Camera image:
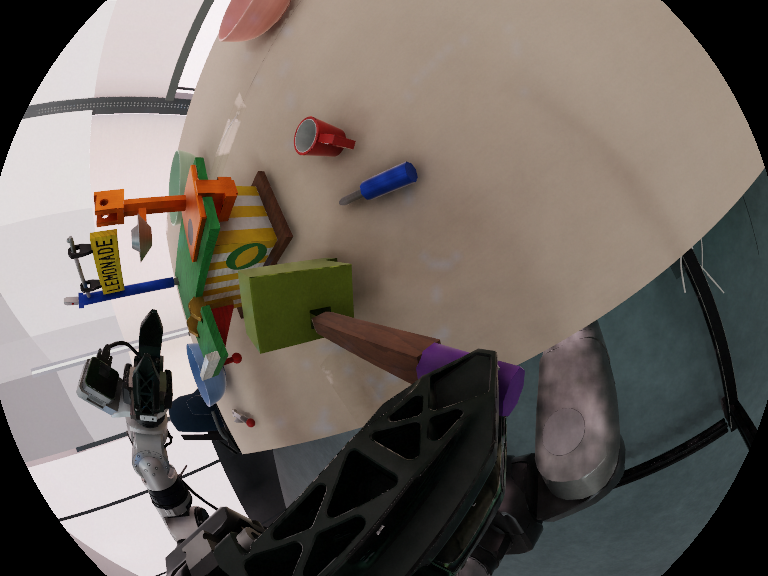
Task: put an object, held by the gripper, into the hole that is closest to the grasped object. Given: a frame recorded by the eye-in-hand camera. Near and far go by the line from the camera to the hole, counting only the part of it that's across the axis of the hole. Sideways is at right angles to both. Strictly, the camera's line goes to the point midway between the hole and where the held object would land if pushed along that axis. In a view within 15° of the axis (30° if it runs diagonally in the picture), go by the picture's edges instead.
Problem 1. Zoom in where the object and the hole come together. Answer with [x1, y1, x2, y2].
[250, 260, 380, 390]
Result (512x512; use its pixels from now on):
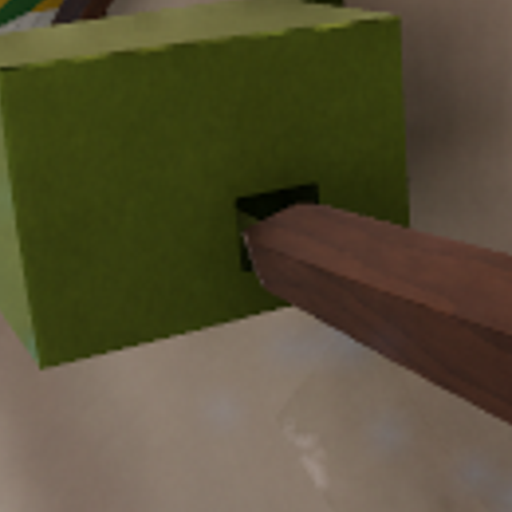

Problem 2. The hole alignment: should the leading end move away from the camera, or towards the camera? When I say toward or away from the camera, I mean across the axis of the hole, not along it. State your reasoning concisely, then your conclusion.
Leading end at (275, 238), hole at (279, 227)
Gap along the axis ≈ 10.1 mm
Pushed straight in, it lands at (244, 221)
Its miss has a component of 33.7 px towards the camera
Scale that way ≈ 6.1 px/mm
Offset = 33.7 / 6.1 = 5.5 mm
So: Away

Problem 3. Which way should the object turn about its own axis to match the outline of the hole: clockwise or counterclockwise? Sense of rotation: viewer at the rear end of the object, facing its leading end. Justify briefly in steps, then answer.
Across its leading end, its midline runs from (268, 216) to (282, 260)
Matched to the hole, that would run from (273, 214) to (278, 262)
So it's rolled about 12° counterclockwise
So: Clockwise

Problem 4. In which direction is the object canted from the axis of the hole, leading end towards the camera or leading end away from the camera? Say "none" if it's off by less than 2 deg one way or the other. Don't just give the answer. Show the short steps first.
If it were straight, the object would be seen about 30° from end-on
It's seen about 31° from end-on
Its rear end leans 31 - 30 = 1° away from the camera, so its leading end points towards the camera
So: none

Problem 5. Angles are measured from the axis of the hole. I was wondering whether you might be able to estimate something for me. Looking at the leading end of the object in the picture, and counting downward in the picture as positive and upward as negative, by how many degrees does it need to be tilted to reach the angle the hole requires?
-3°

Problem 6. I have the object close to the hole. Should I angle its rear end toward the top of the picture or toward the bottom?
Bottom

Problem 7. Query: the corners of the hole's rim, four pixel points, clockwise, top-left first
(234, 198), (317, 181), (323, 253), (241, 273)

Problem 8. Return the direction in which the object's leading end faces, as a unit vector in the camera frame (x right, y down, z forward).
[-0.66, -0.11, 0.74]

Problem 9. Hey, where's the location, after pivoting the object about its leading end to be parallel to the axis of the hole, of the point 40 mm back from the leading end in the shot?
(447, 331)

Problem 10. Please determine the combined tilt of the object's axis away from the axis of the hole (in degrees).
3 deg
